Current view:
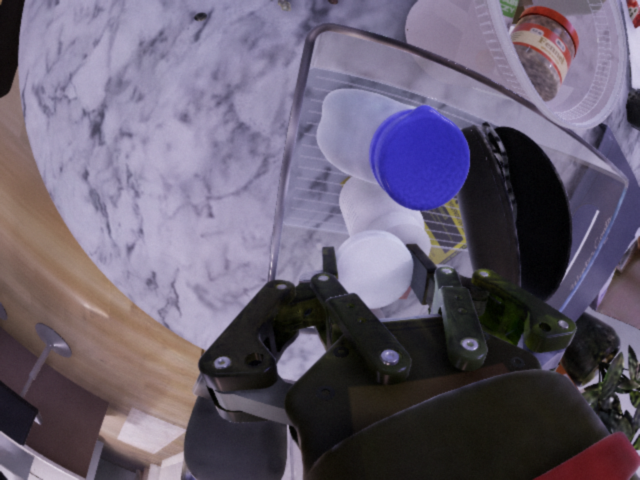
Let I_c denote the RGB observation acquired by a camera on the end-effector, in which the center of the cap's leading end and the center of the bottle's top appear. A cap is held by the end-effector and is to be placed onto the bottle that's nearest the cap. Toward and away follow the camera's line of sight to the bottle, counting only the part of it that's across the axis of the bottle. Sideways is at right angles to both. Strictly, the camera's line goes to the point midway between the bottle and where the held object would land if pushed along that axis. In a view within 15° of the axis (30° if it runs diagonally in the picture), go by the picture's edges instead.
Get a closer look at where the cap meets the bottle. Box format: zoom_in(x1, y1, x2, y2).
zoom_in(280, 150, 510, 380)
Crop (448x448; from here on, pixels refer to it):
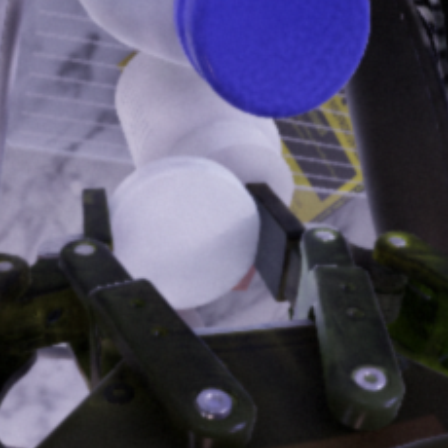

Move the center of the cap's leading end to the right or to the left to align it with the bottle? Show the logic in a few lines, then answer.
Leading end at (178, 227), bottle at (235, 201)
Gap along the axis ≈ 5.1 mm
Pushed straight on, it lands at (174, 217)
Its miss has a component of 62.2 px to the left
Scale that way ≈ 3.16 px/mm
Offset = 62.2 / 3.16 = 19.7 mm
Answer: right

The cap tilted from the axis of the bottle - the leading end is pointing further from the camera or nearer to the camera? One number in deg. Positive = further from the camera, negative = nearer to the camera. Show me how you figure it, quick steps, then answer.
Leading end at (178, 227)
10 mm back along its center line: (184, 242)
If it were straight, that would be at (185, 247)
The difference has a component of 4.3 px nearer to the camera
At about 2.6 px/mm, that's 4.3 / 2.6 = 1.7 mm
Its tail end leans asin(1.7 / 10) = 10° that way, so its leading end points further from the camera
Answer: 10
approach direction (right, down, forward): [-0.08, -0.50, 0.86]
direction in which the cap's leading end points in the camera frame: [-0.02, -0.36, 0.93]
